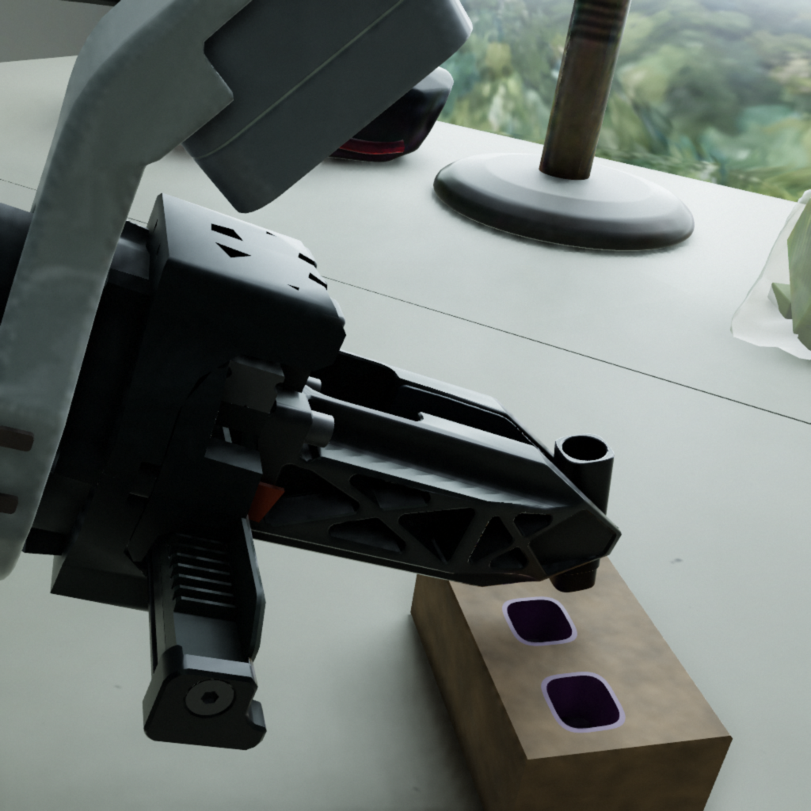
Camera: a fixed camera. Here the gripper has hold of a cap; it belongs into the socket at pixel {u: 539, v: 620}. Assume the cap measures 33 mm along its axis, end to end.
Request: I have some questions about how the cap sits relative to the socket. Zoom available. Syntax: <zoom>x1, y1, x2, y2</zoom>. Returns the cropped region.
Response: <zoom>450, 400, 730, 680</zoom>
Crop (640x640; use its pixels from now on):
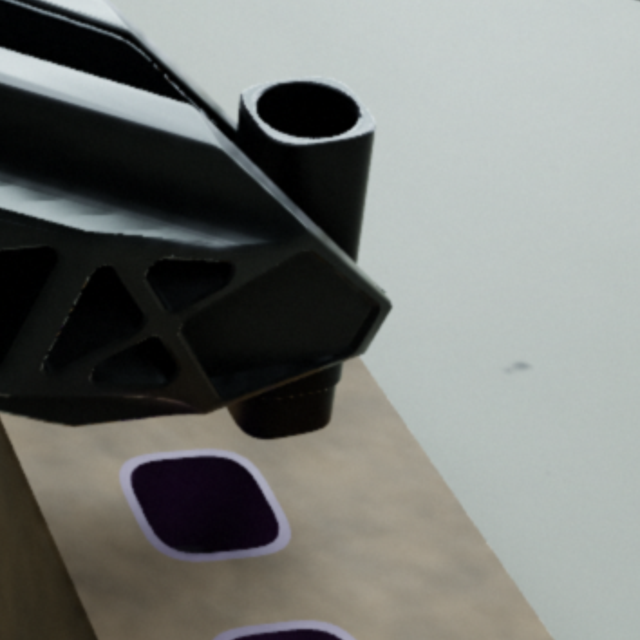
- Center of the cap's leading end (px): (274, 406)
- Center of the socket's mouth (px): (204, 503)
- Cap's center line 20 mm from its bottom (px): (294, 232)
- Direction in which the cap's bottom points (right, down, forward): [0.00, 0.87, 0.49]
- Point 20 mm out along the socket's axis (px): (247, 331)
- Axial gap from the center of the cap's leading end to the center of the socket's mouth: 7.7 mm
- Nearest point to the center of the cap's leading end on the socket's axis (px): (220, 438)
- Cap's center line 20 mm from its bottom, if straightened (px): (320, 231)
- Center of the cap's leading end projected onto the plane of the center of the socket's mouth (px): (257, 470)
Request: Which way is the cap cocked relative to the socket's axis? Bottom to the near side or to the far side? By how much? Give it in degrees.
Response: 3° to the far side
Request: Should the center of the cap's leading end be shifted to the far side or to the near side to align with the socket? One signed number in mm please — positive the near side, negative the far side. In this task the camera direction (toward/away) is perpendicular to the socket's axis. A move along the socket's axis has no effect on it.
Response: 7.1
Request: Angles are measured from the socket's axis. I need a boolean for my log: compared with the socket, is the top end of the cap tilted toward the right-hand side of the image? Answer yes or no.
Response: no
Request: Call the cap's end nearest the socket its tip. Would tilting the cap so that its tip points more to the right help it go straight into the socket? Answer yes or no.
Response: no
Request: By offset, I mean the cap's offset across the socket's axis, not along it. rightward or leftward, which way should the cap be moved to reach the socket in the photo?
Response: leftward
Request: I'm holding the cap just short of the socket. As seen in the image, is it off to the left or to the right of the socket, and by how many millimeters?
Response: To the right, 4.0 mm
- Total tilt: 7°
